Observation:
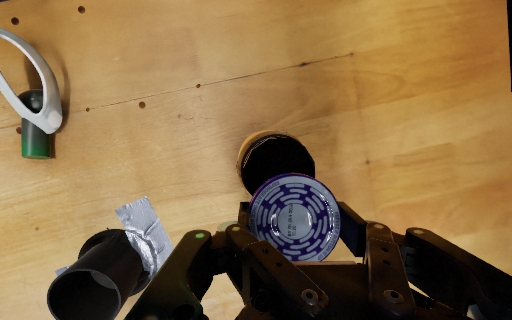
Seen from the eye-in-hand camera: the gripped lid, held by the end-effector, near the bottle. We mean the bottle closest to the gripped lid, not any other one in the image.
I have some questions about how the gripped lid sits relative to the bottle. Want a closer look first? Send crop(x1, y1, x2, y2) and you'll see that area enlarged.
crop(180, 80, 420, 320)
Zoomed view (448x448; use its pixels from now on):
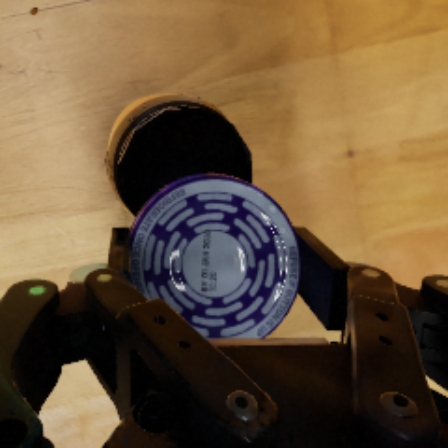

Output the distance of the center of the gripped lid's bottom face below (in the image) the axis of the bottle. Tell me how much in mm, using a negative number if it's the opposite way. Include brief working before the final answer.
Leading end at (210, 259), bottle at (186, 176)
Gap along the axis ≈ 23.0 mm
Pushed straight on, it lands at (198, 238)
Its miss has a component of 62.7 px down in the image
Scale that way ≈ 2.21 px/mm
Offset = 62.7 / 2.21 = 28.4 mm
So: 28.4

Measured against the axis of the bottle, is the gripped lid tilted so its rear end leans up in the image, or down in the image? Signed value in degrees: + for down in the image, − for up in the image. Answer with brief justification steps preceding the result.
Leading end at (210, 259)
10 mm back along its center line: (215, 265)
If it were straight, that would be at (216, 270)
The difference has a component of 4.6 px up in the image
At about 2.62 px/mm, that's 4.6 / 2.62 = 1.8 mm
Its rear end leans asin(1.8 / 10) = 10° that way, so its leading end points down in the image
So: -10

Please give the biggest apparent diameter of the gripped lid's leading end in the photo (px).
174

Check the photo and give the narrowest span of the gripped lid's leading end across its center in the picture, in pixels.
170

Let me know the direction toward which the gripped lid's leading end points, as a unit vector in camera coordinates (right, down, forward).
[-0.03, 0.05, 1.00]

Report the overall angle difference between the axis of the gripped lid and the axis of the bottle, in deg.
10
